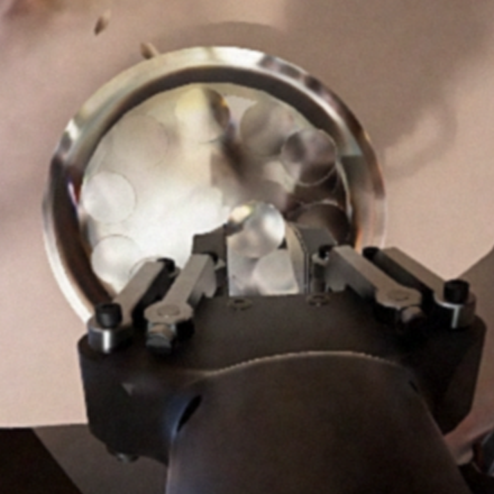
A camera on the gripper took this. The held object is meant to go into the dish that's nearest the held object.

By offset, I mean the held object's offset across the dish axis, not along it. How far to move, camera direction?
4.1 mm toward the camera.

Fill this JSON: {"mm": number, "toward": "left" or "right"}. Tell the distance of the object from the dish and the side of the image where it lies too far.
{"mm": 16.3, "toward": "right"}
